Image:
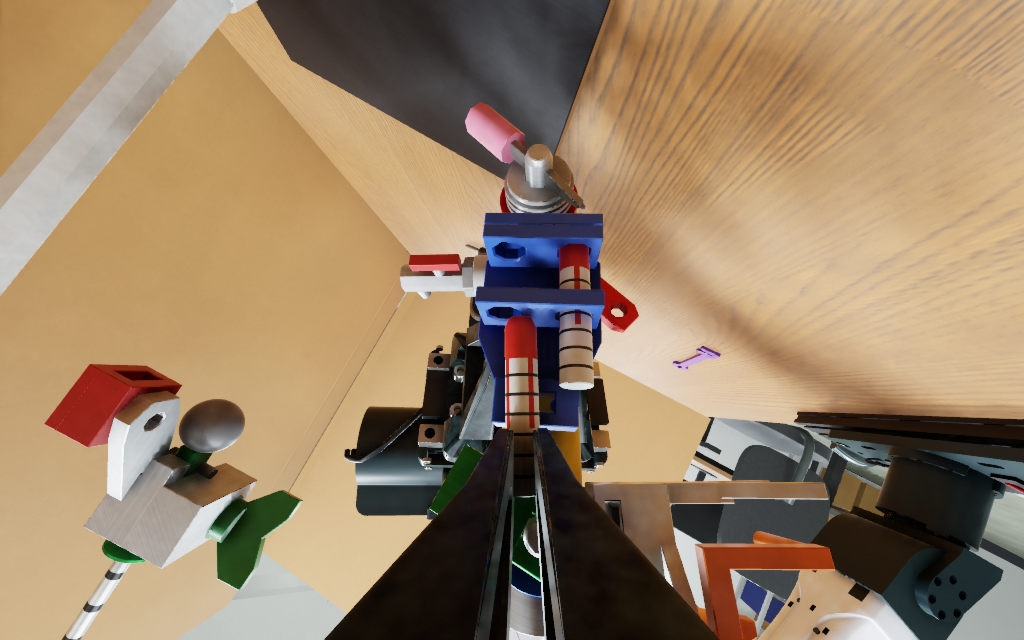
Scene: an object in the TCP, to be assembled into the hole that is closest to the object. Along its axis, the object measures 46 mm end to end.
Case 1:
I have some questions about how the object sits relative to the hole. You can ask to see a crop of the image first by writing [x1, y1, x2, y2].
[390, 300, 590, 500]
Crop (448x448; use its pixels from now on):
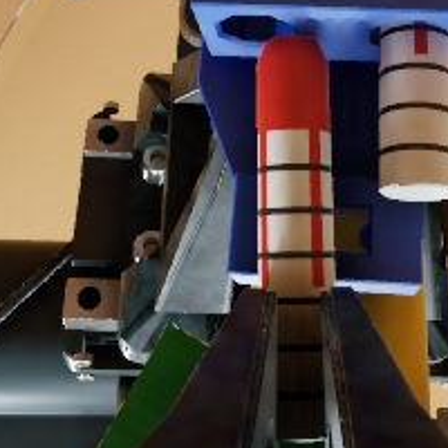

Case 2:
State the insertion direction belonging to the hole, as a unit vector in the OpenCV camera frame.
[0.06, -0.93, 0.37]

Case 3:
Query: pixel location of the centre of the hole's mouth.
(257, 31)

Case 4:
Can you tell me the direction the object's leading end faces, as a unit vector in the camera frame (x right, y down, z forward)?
[-0.01, -0.97, 0.26]

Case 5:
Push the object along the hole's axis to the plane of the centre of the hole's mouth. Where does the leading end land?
(292, 27)

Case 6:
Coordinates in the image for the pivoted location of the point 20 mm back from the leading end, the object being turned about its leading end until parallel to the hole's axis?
(283, 198)

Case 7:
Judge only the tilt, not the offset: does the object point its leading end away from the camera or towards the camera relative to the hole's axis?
Towards

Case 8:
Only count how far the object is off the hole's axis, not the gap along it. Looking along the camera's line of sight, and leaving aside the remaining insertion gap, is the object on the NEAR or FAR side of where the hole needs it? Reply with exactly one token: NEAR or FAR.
NEAR

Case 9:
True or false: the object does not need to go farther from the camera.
False

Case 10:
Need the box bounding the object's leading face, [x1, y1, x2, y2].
[261, 32, 322, 49]

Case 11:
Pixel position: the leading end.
(291, 41)

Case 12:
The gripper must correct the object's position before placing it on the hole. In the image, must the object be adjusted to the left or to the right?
To the left

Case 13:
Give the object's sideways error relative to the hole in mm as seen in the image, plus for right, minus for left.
+4.5 mm
